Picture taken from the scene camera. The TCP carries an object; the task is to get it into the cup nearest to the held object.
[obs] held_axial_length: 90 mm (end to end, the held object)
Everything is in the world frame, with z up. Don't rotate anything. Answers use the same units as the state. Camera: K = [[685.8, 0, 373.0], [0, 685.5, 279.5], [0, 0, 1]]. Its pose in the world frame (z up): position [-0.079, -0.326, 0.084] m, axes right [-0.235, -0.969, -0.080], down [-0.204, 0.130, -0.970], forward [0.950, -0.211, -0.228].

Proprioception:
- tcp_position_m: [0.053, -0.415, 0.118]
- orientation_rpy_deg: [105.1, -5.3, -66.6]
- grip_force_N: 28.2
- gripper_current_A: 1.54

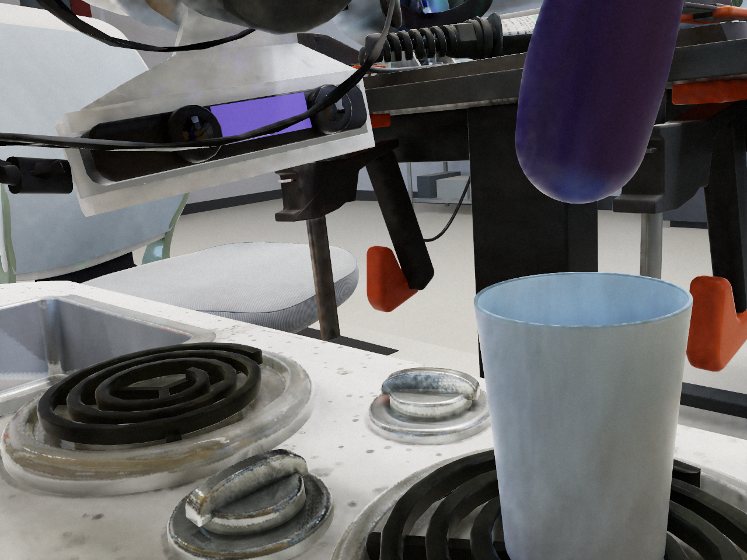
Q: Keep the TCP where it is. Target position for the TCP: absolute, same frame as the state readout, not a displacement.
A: [0.053, -0.415, 0.118]

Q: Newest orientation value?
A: [105.1, -5.3, -66.6]
